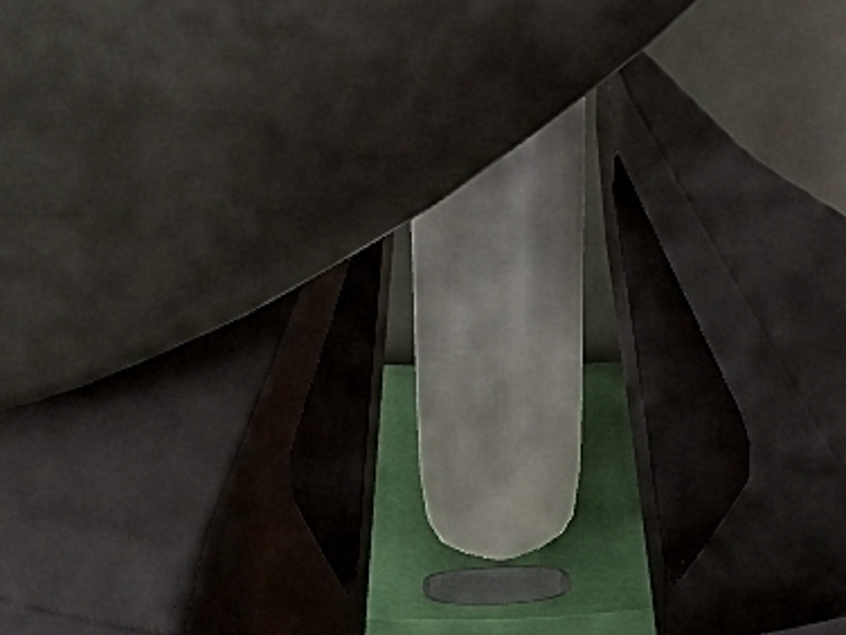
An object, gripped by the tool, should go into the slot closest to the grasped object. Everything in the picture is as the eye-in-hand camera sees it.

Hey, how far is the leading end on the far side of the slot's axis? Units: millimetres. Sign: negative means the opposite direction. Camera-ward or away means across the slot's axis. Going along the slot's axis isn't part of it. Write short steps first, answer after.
Leading end at [501, 542], slot at [497, 585]
Gap along the axis ≈ 18.3 mm
Pushed straight in, it lands at [496, 586]
Its miss has a component of 1.0 px nearer to the camera
Scale that way ≈ 3.96 px/mm
Offset = 1.0 / 3.96 = 0.3 mm
Final answer: -0.3

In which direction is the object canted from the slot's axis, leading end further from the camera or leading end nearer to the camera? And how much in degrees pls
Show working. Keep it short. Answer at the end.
Leading end at [501, 542]
50 mm back along its center line: [499, 379]
If it were straight, that would be at [518, 375]
The difference has a component of 4.7 px nearer to the camera
At about 4.65 px/mm, that's 4.7 / 4.65 = 1.0 mm
Its back end leans asin(1.0 / 50) = 1° that way, so its leading end points further from the camera
Final answer: 1° further

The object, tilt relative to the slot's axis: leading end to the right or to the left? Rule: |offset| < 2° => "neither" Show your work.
Leading end at [501, 542]
50 mm back along its center line: [499, 379]
If it were straight, that would be at [518, 375]
The difference has a component of 17.8 px to the left
At about 6.75 px/mm, that's 17.8 / 6.75 = 2.6 mm
Its back end leans asin(2.6 / 50) = 3° that way, so its leading end points to the right
Final answer: Right
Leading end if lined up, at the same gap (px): [502, 541]
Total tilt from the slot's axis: 3°
